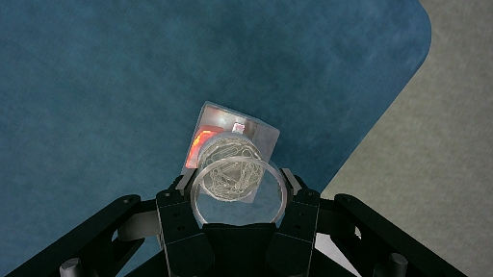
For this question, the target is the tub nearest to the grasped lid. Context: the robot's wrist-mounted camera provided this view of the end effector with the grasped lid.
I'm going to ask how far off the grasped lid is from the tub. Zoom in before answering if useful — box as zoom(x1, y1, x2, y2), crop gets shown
zoom(160, 90, 340, 270)
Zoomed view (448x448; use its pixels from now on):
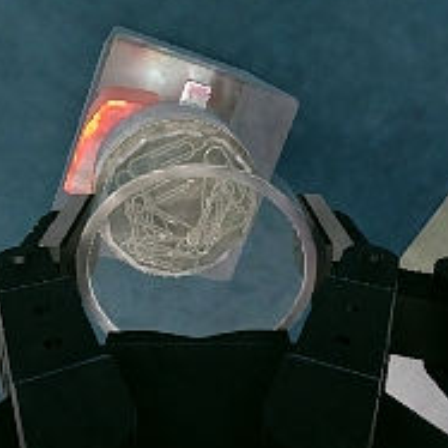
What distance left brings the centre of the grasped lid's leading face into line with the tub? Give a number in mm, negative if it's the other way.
+1
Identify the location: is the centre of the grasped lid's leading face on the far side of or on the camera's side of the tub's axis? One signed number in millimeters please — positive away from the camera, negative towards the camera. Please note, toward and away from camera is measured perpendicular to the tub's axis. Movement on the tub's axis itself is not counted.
-3
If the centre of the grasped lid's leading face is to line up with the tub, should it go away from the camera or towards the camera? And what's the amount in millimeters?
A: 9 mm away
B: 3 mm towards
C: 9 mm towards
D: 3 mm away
D
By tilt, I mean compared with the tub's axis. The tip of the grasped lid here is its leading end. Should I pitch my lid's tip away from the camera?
Yes.
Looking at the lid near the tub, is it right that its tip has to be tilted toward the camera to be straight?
No
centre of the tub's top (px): (180, 205)
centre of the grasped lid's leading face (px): (197, 247)
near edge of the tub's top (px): (157, 132)
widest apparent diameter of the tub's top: 158 px
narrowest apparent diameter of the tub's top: 142 px
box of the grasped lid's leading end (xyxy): [85, 146, 307, 334]
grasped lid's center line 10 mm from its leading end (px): (197, 270)
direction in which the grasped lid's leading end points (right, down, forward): [-0.03, -0.35, 0.94]
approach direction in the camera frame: [-0.19, -0.23, 0.95]
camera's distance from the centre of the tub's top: 17.5 cm
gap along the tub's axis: 36 mm
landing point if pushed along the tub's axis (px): (181, 197)
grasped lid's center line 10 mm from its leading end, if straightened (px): (203, 265)
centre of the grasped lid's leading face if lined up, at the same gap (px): (196, 256)
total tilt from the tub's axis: 11 degrees
